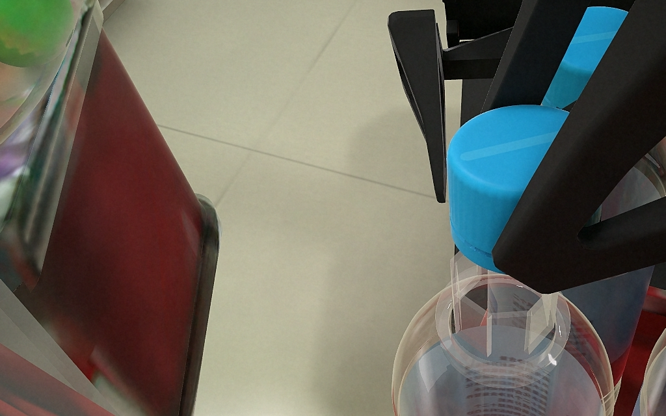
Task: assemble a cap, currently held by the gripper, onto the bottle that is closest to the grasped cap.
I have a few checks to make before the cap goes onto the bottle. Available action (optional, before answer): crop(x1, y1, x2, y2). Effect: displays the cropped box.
crop(400, 90, 660, 350)
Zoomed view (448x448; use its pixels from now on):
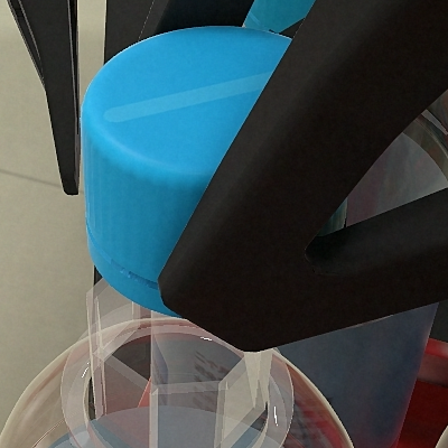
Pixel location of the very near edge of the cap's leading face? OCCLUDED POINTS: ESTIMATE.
[209, 321]
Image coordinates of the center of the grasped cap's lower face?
[213, 232]
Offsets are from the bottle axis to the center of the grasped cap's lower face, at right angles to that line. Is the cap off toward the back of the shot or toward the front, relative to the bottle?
Toward the back
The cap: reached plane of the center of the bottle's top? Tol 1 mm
No
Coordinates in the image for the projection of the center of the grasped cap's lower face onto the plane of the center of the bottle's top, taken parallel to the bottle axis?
[208, 311]
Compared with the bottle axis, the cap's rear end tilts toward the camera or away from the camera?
Away
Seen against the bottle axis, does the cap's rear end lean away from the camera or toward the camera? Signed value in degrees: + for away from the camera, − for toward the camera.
11
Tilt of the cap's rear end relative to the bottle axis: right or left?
Left
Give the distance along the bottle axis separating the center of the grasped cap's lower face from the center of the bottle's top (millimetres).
17 mm
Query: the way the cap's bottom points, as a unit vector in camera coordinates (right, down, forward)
[0.15, 0.76, 0.63]
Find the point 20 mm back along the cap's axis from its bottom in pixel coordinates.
[213, 96]
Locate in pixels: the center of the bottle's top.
[177, 316]
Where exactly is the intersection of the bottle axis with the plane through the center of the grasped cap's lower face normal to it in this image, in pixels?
[179, 238]
